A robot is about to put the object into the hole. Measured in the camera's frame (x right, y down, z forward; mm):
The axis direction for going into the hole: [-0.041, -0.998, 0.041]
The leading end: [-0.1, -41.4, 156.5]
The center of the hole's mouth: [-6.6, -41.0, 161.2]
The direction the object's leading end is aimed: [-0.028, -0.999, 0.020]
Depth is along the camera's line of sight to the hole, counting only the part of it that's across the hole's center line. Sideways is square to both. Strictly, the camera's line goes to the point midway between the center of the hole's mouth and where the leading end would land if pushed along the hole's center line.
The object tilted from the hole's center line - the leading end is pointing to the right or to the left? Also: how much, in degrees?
right, 1°

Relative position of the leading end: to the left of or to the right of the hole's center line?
right

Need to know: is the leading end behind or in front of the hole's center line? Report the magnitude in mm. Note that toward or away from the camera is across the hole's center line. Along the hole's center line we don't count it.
in front, 5 mm

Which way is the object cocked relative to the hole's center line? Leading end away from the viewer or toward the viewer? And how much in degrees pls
toward, 1°
